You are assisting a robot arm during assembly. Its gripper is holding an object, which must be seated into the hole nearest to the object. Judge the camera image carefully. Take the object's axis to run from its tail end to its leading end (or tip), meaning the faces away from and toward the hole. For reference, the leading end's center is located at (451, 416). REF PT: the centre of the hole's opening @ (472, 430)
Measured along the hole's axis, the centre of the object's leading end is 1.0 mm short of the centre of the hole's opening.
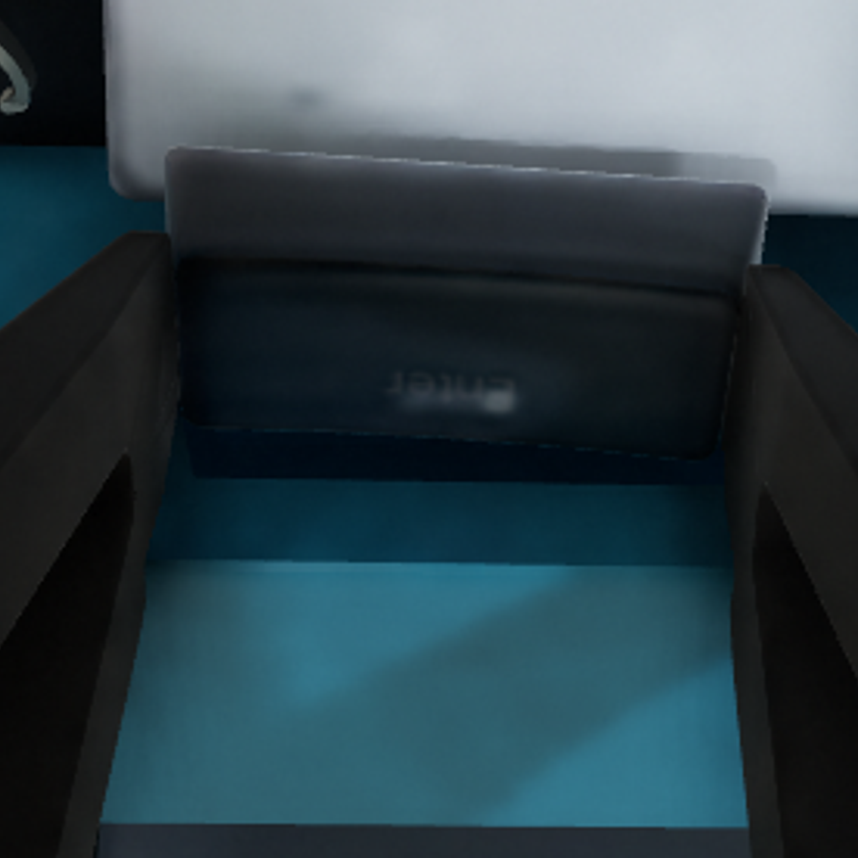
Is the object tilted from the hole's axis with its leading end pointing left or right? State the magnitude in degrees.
1° left
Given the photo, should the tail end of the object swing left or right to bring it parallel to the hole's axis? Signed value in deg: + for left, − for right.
1
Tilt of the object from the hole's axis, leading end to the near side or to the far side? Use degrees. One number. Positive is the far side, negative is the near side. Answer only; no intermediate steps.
1
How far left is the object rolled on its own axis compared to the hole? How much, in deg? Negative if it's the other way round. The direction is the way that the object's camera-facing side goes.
3
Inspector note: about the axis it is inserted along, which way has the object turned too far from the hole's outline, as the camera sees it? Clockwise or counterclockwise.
clockwise
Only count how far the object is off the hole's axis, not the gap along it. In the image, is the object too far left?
Yes
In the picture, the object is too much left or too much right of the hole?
Too much left
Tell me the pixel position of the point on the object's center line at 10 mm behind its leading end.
(458, 300)
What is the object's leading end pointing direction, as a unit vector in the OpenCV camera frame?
[-0.06, 0.89, 0.44]
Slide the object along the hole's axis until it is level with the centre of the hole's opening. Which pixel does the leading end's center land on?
(451, 428)
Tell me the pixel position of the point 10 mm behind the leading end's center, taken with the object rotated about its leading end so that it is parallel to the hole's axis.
(455, 299)
